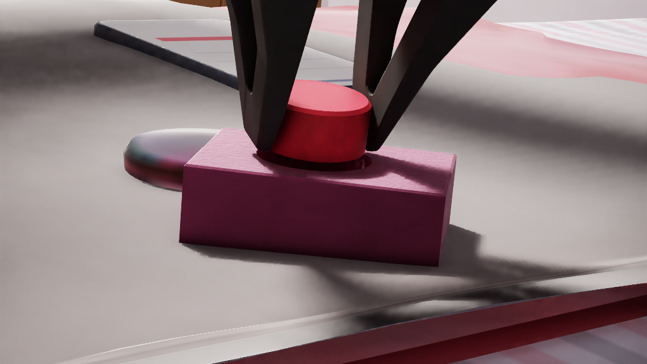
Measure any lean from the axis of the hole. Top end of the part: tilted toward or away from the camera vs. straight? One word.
toward
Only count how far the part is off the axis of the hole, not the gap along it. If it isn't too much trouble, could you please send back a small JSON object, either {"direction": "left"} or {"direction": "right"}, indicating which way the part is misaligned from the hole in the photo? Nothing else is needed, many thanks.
{"direction": "left"}
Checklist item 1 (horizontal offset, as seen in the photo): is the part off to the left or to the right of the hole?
Left
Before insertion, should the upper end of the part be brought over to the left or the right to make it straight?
left
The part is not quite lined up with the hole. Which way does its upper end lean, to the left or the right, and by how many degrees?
To the right, 2.6°
